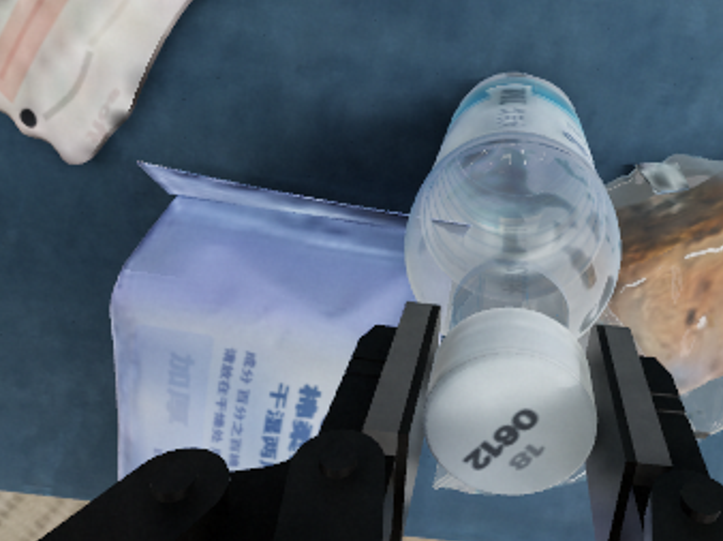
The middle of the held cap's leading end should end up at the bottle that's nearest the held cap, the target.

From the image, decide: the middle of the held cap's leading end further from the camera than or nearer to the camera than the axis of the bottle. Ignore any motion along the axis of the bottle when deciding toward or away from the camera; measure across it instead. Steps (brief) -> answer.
Leading end at [510, 371], bottle at [508, 353]
Gap along the axis ≈ 2.7 mm
Pushed straight on, it lands at [510, 363]
Its miss has a component of 9.8 px further from the camera
Scale that way ≈ 4.21 px/mm
Offset = 9.8 / 4.21 = 2.3 mm
Answer: Further
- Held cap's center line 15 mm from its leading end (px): [509, 426]
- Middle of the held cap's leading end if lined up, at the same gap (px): [508, 361]
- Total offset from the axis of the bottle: 2.4 mm
